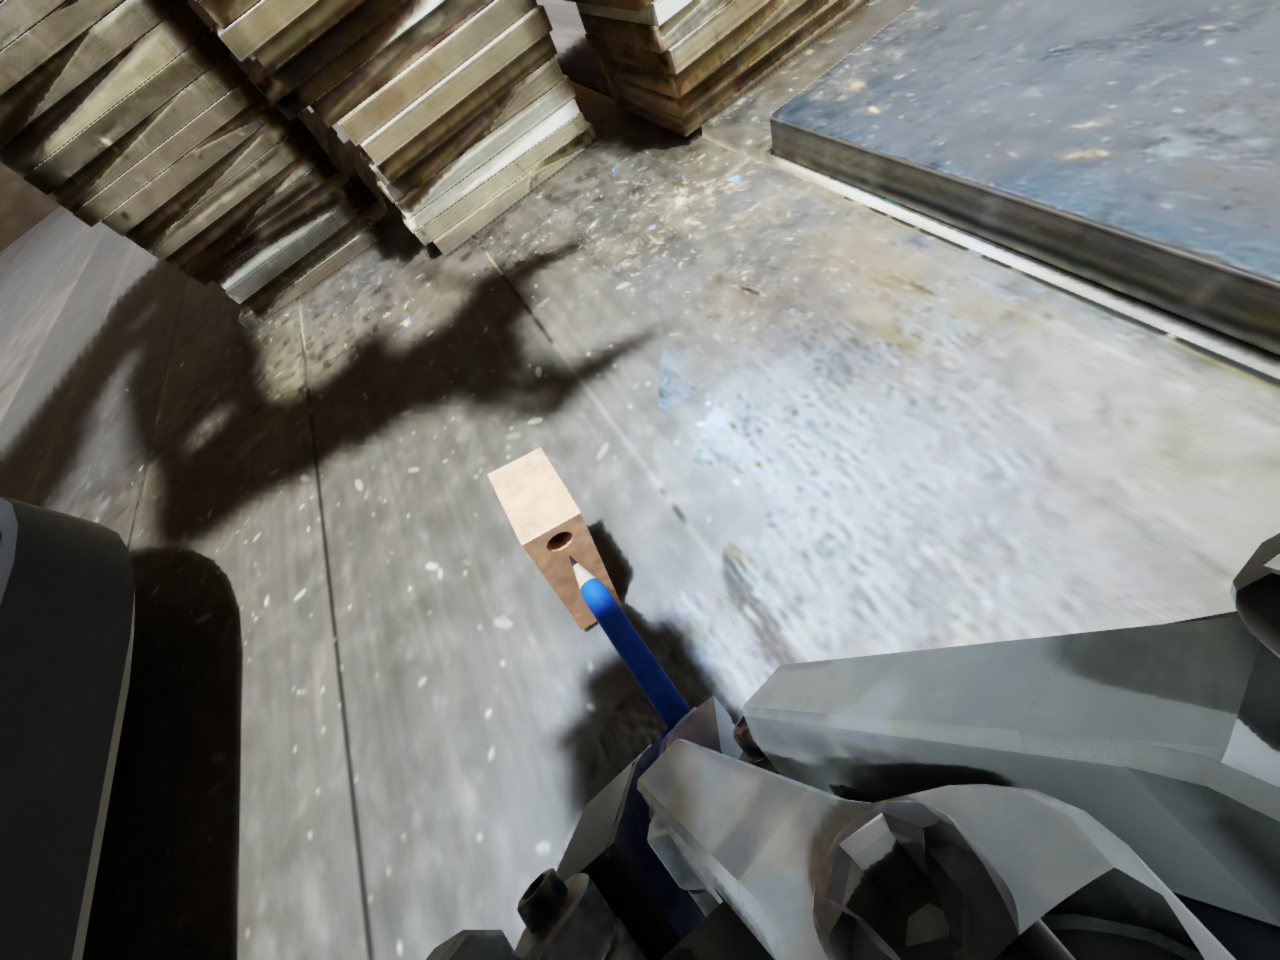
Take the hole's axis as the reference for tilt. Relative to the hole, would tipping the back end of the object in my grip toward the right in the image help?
No

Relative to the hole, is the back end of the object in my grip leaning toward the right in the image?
Yes

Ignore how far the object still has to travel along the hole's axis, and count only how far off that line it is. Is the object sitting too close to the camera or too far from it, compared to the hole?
Too far

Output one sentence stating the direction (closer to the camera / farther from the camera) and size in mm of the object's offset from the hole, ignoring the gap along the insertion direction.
The object is 10 mm farther from the camera.

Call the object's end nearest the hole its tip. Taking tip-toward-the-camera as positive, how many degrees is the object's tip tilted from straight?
2.0 degrees

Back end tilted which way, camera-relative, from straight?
Away from the camera.
